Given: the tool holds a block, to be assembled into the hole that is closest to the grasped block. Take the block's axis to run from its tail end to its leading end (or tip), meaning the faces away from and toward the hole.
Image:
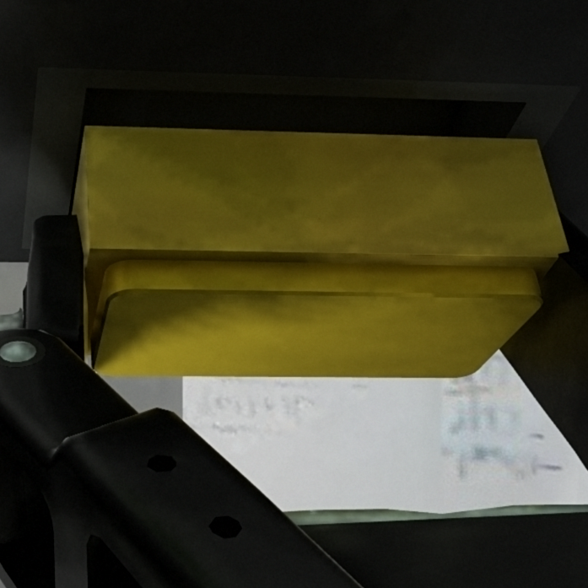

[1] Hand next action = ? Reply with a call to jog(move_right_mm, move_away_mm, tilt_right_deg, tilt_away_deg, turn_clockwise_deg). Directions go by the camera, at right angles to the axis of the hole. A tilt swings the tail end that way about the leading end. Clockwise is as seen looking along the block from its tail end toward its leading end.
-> jog(0.3, 2.4, 4, -6, 1)
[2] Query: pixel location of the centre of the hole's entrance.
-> x=283, y=172
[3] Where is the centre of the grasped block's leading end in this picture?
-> x=286, y=196
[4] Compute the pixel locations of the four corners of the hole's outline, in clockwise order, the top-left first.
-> x=86, y=87, x=526, y=102, x=443, y=241, x=65, y=236
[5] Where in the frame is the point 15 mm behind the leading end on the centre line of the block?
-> x=299, y=283
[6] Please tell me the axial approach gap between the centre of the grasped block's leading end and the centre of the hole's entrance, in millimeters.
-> 6.5
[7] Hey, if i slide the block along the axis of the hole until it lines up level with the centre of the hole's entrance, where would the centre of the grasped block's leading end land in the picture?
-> x=279, y=163
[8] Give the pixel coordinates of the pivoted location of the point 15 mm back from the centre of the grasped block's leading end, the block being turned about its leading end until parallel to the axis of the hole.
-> x=305, y=276
